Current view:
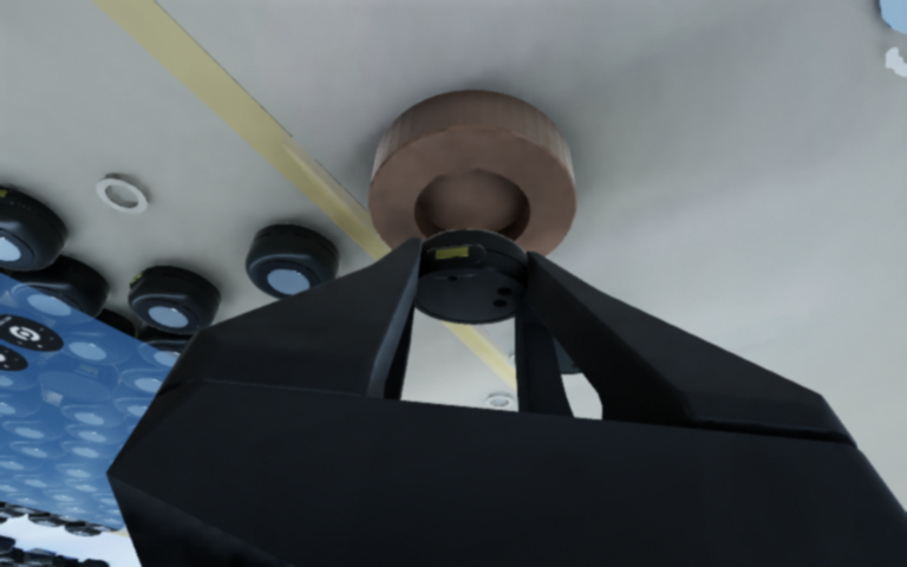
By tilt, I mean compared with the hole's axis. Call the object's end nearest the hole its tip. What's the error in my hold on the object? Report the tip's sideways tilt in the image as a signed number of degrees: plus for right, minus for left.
2°
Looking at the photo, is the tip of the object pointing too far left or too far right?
It's pointing too far right.
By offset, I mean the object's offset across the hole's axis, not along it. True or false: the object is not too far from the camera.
True
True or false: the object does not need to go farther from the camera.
False
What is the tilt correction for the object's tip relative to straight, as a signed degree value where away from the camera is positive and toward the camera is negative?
+9°
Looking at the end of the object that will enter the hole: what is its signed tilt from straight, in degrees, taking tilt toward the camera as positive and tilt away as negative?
9°
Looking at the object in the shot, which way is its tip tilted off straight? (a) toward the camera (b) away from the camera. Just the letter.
a
